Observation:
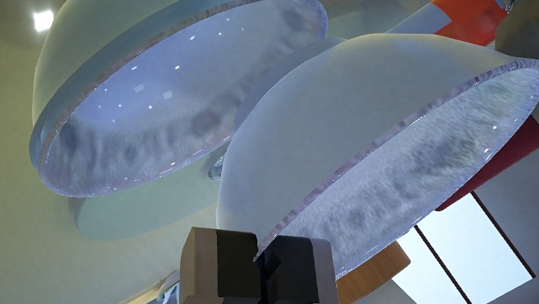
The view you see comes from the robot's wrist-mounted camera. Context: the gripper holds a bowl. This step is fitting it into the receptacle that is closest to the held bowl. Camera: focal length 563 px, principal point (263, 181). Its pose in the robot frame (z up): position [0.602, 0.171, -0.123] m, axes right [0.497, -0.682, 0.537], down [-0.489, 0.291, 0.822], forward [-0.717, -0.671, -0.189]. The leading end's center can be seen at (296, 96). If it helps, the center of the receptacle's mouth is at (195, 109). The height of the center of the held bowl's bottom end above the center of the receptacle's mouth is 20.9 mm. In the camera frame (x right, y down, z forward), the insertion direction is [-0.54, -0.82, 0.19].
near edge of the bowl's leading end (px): (279, 61)
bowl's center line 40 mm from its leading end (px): (371, 189)
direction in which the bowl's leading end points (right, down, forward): [-0.55, -0.76, 0.36]
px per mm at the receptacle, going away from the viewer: 1.0
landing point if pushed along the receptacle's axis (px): (262, 47)
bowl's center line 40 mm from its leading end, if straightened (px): (365, 197)
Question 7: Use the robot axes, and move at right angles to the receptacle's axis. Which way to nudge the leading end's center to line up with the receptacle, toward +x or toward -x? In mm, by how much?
-x, 31 mm
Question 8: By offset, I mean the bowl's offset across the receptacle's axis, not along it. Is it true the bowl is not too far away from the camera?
Yes
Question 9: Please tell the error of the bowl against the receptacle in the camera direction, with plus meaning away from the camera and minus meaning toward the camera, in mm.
-13 mm
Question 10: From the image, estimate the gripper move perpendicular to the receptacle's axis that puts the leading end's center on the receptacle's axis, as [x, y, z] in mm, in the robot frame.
[-31.2, 12.5, 0.0]
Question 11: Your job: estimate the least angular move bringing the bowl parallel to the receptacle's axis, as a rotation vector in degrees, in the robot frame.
[5, -9, 0]
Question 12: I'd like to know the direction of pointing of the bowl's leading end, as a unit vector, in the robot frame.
[-0.16, -0.09, -0.98]
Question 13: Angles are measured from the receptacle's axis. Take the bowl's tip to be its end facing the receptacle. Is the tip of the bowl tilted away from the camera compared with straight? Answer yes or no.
yes
